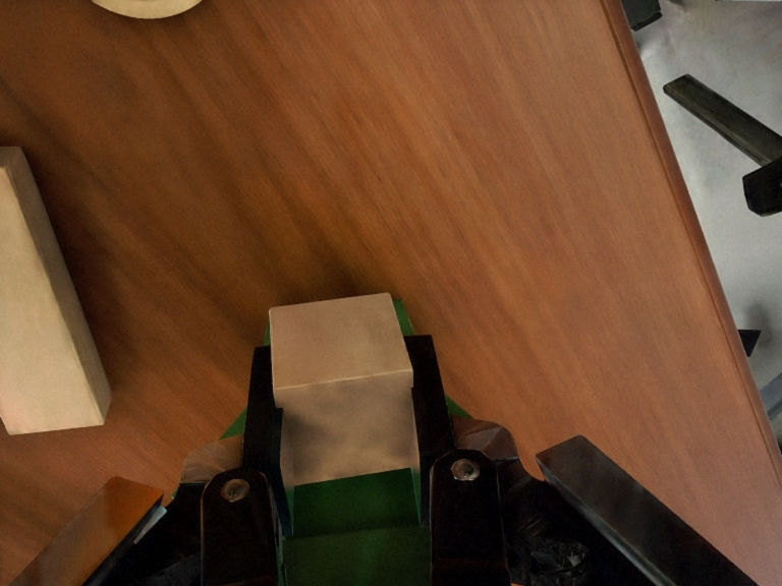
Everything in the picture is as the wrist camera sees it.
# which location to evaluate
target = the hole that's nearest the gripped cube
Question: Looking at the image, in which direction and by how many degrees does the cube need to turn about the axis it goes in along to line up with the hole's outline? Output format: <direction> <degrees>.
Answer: clockwise 4
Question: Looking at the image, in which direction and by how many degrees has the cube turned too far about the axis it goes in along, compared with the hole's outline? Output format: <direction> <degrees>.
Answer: counterclockwise 4
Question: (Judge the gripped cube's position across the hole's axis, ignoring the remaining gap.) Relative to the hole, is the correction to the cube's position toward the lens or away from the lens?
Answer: Toward the lens
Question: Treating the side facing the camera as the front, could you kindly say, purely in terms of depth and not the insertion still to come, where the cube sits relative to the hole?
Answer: Behind it
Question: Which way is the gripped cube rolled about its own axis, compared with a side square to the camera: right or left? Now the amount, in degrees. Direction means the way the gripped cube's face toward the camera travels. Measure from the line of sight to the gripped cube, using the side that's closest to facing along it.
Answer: Right, 2°
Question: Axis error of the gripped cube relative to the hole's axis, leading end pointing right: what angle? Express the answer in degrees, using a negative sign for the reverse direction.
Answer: -1
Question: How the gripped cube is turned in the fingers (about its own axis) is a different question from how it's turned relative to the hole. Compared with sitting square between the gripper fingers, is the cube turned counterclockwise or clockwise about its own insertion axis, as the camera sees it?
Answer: Counterclockwise
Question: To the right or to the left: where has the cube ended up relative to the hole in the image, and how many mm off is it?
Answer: To the right, 1.0 mm
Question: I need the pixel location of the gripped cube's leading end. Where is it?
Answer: x=345, y=431
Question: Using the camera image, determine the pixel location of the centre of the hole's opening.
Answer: x=347, y=473
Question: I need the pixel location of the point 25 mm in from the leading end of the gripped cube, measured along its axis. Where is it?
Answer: x=337, y=348
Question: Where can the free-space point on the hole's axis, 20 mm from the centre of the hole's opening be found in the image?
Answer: x=339, y=413
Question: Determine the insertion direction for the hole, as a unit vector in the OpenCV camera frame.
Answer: [0.05, 0.82, 0.58]
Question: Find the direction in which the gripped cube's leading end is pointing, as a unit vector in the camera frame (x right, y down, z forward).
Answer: [0.04, 0.83, 0.56]
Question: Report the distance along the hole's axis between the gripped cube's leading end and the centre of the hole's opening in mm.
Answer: 10.4 mm
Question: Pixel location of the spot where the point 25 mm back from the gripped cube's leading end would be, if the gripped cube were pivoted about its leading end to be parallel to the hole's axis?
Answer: x=336, y=350
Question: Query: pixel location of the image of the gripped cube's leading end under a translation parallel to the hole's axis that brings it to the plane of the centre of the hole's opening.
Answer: x=349, y=461
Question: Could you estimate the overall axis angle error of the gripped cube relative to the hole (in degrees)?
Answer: 1°
